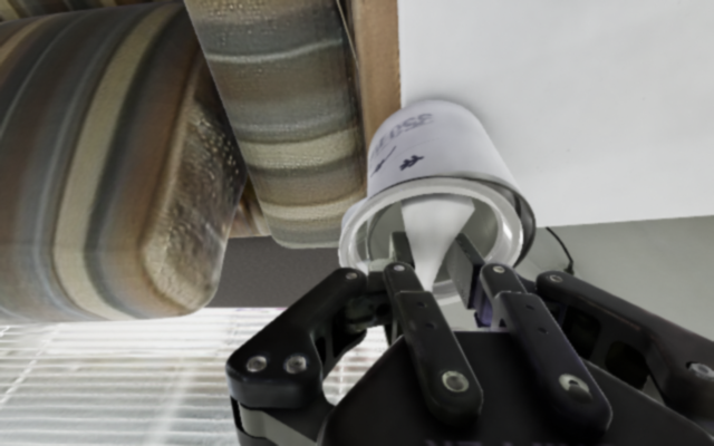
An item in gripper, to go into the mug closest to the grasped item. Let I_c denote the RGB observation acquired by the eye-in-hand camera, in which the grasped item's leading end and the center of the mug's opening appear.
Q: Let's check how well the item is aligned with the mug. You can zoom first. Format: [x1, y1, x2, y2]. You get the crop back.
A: [250, 70, 590, 410]
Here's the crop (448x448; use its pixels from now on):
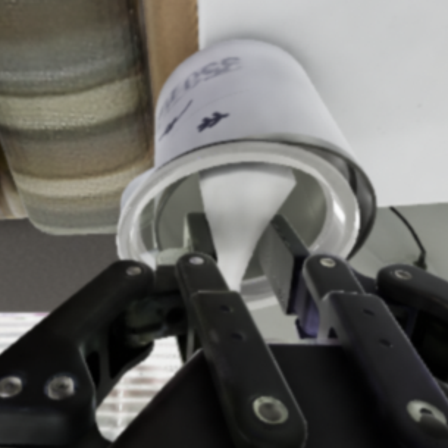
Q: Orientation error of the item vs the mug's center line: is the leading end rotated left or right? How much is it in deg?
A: Left, 1°
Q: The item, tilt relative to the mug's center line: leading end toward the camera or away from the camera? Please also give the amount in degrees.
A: Toward, 1°
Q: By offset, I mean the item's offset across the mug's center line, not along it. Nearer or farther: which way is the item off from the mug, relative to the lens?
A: Nearer
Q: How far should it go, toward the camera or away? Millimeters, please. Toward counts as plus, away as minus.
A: -9 mm
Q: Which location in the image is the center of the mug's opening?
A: [261, 232]
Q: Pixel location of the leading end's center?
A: [230, 225]
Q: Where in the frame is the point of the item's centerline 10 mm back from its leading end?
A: [234, 244]
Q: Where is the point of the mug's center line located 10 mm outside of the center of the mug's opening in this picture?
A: [266, 250]
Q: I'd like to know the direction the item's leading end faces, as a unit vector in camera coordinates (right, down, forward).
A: [0.02, -0.68, 0.73]
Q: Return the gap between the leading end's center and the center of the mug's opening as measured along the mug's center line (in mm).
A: 2 mm
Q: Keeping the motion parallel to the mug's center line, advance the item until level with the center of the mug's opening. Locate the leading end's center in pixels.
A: [230, 222]
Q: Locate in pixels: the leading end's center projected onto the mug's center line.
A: [262, 235]
